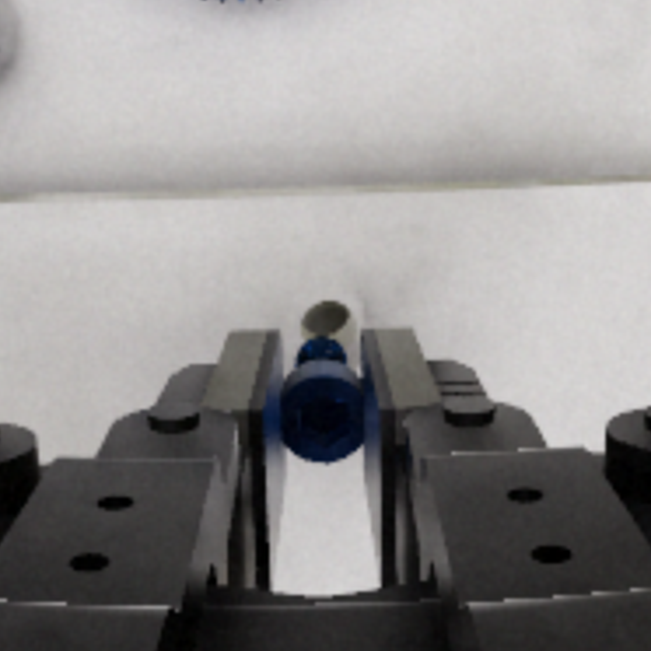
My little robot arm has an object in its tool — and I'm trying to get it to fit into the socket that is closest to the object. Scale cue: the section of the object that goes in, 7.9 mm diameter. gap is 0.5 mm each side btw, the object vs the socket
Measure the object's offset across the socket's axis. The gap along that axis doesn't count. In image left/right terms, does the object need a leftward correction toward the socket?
No
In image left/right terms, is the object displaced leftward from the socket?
Yes
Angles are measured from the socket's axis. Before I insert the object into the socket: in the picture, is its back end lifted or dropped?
Dropped
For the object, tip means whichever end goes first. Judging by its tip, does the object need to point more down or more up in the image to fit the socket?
down
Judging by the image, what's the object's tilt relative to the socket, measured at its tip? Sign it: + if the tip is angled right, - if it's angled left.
3.1°
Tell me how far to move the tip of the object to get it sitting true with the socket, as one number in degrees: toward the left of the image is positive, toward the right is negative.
3.1°
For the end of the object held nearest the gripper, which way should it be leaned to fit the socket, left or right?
right
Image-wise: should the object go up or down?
Up
